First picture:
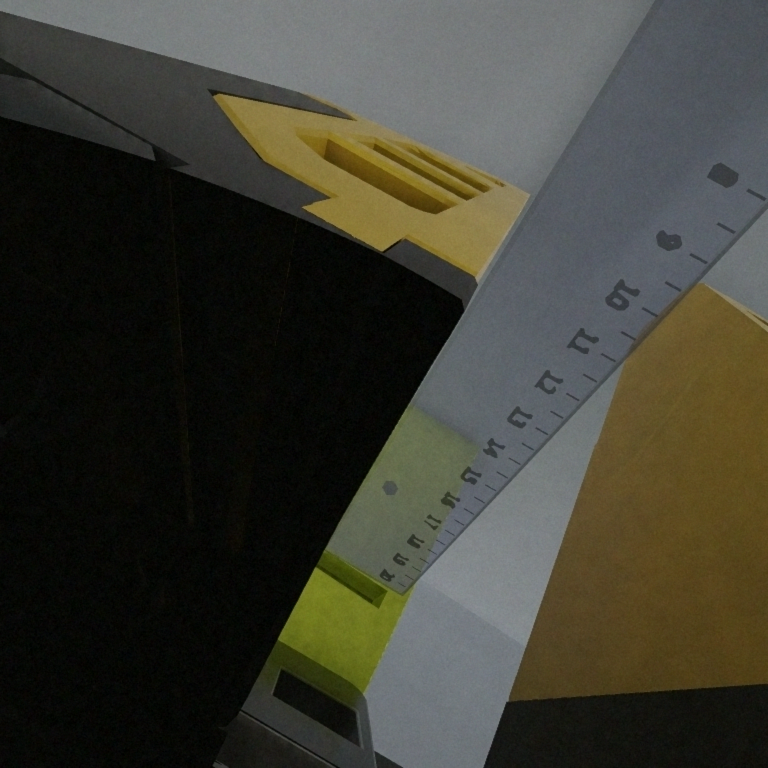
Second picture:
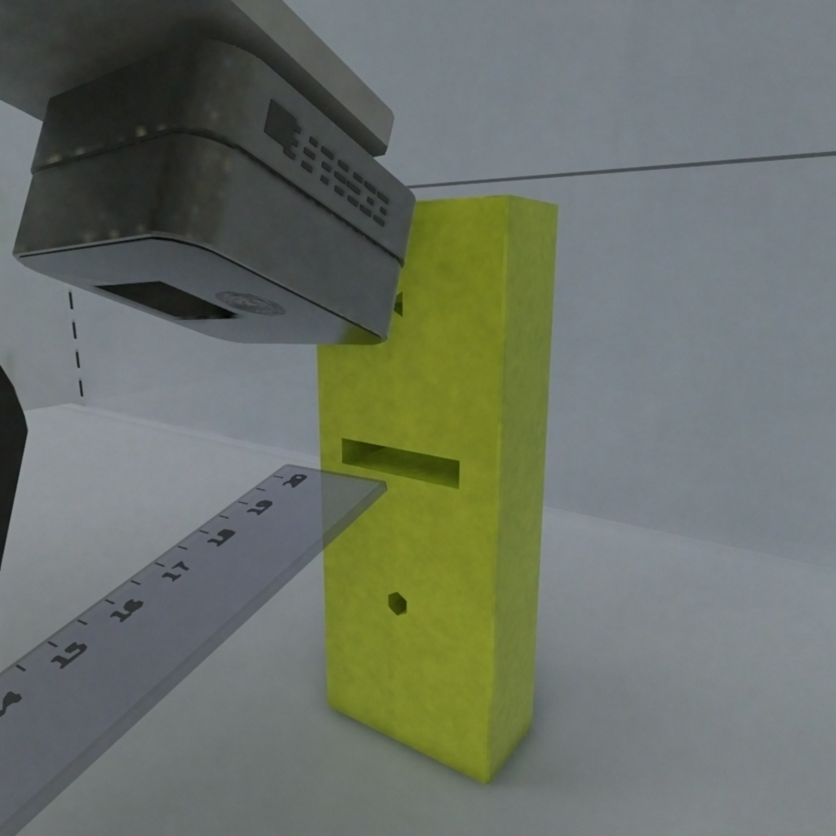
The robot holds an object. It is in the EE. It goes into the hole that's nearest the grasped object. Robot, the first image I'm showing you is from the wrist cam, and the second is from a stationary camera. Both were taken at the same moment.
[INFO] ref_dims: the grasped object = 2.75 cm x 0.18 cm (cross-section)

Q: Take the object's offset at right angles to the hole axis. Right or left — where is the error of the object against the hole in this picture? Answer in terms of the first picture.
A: Right

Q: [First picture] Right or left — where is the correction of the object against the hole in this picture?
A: Left

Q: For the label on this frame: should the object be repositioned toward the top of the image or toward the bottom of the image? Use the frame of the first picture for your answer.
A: Top

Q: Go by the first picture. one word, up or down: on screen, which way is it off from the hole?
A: down

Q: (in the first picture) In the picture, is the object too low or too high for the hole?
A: It's too low in the picture.

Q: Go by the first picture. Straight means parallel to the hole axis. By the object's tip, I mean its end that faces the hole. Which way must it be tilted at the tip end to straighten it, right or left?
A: right

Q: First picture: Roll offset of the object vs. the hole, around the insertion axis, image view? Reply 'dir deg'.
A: ccw 3

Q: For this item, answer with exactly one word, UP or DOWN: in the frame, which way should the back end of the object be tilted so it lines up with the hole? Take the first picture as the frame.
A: DOWN
